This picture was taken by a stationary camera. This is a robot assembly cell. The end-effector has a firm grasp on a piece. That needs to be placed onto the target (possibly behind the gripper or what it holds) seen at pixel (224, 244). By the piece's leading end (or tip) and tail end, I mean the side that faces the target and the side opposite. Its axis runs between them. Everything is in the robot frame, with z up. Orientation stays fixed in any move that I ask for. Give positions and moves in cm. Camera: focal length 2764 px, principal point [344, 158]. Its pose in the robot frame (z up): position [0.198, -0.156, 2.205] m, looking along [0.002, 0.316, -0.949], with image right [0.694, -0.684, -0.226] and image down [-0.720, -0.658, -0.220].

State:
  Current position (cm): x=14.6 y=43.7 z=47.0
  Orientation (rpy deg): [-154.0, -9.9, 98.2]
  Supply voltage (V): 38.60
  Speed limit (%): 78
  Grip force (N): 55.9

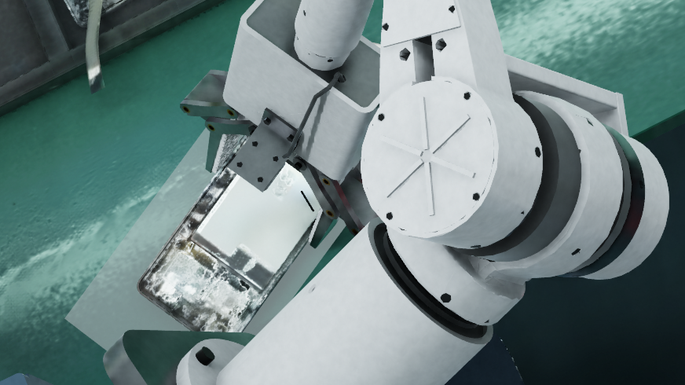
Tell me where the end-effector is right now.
x=14.6 y=43.7 z=47.0

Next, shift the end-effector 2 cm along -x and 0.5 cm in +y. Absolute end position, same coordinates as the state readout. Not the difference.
x=12.6 y=44.2 z=47.0

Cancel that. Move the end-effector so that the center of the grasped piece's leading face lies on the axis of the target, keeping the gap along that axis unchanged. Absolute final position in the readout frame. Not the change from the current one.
x=12.6 y=44.4 z=47.0
